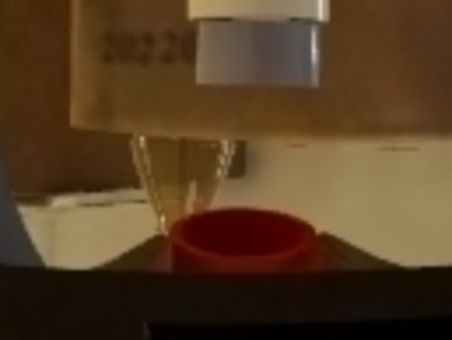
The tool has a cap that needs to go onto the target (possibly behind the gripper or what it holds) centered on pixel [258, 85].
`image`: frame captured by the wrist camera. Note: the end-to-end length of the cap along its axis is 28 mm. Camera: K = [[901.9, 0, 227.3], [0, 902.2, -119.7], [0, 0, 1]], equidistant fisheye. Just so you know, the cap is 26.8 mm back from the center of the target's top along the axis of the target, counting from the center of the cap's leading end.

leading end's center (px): [242, 231]
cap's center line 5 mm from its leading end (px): [242, 256]
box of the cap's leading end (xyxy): [168, 207, 317, 260]
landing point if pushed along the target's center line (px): [246, 85]
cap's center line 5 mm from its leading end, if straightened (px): [242, 258]

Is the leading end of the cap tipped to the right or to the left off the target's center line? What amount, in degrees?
0°

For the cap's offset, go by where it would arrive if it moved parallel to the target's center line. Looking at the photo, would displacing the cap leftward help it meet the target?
No

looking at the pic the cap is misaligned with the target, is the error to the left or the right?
to the left

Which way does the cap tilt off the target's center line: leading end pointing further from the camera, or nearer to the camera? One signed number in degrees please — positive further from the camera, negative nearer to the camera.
-12

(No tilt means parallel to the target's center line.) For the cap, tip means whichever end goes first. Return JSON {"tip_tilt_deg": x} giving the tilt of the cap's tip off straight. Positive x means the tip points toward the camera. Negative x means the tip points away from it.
{"tip_tilt_deg": 12}
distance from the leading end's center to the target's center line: 2 mm
